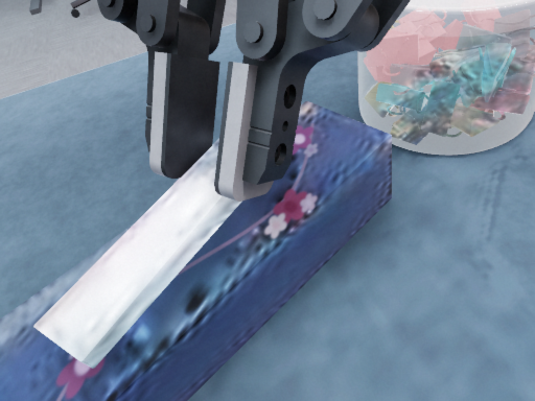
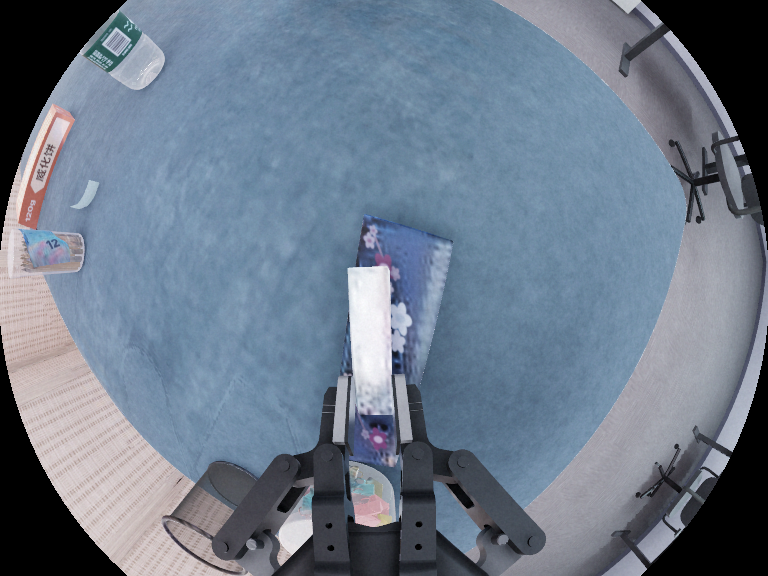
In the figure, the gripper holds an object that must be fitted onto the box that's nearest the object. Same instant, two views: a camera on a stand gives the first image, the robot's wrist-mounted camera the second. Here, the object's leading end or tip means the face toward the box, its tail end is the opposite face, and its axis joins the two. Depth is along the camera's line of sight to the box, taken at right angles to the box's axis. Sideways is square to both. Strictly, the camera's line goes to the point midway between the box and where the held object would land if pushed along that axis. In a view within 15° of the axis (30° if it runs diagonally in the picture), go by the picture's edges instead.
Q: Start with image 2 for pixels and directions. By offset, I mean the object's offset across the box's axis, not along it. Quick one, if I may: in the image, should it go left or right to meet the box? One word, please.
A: right

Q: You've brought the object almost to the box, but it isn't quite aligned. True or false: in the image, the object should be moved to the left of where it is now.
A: False

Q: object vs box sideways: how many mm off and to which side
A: 6 mm, left

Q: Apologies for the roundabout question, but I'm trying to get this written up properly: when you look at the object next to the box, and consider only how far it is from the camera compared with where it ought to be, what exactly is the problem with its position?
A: It's too close to the camera
